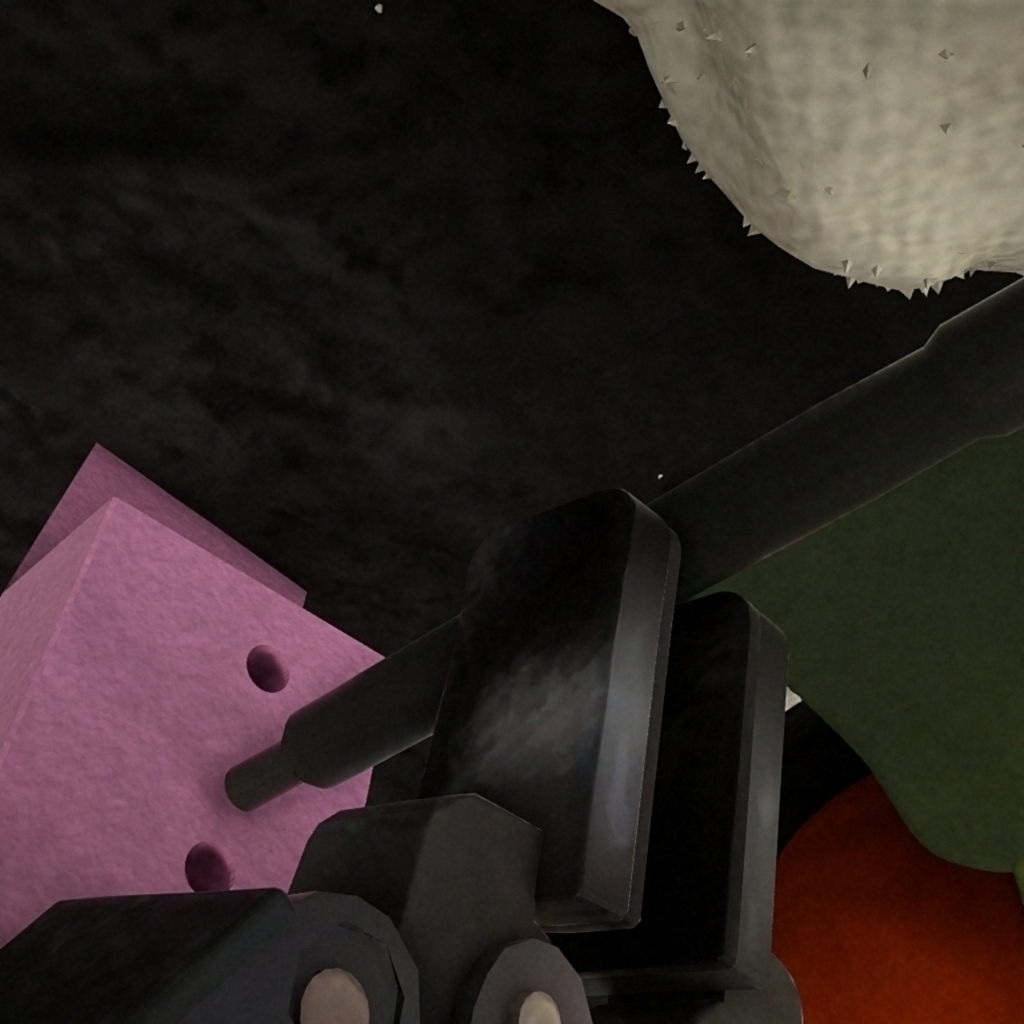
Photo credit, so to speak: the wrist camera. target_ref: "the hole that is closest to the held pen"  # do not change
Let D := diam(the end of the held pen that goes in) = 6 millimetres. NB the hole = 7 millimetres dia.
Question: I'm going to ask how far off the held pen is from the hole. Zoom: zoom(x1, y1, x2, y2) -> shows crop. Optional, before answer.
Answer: zoom(160, 670, 490, 1000)
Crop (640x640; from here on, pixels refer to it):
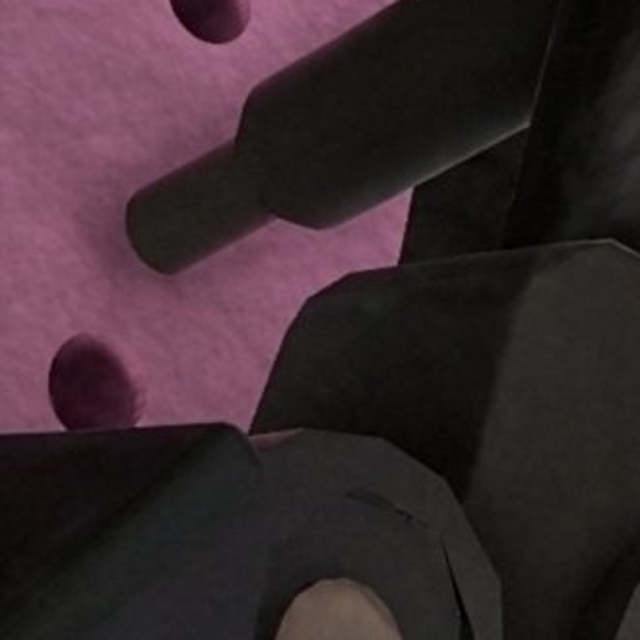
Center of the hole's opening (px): [98, 387]
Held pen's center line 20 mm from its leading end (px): [382, 107]
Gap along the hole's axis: 5.6 mm
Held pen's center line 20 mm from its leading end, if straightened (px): [354, 130]
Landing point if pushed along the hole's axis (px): [114, 254]
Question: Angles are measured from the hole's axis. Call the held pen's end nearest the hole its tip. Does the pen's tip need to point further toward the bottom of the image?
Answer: No
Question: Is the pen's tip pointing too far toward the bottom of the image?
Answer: Yes
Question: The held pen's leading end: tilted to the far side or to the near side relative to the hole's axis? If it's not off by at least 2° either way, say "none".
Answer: Near side
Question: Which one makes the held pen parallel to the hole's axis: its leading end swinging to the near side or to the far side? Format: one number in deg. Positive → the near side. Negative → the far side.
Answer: -8
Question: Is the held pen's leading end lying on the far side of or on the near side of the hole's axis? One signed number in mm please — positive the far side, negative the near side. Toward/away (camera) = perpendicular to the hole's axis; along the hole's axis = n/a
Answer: 5.0
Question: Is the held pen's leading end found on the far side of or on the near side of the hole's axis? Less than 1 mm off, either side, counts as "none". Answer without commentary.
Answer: Far side
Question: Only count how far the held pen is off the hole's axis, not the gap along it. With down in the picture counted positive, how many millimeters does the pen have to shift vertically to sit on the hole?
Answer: 7.0 mm
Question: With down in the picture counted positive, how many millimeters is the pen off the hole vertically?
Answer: -7.0 mm
